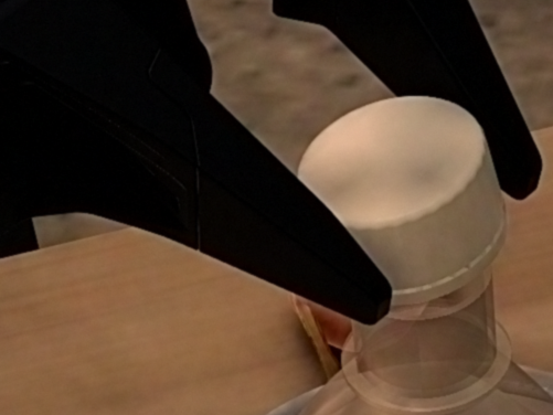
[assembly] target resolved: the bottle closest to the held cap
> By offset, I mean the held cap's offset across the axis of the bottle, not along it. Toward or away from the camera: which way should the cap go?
Toward the camera

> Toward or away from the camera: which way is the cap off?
Away from the camera

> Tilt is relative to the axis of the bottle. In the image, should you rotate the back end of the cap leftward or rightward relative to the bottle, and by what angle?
Rightward, 10°

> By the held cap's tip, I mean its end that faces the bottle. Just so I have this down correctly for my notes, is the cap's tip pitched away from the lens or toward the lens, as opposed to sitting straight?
Away

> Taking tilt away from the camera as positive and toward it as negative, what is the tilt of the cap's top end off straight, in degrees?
-3°
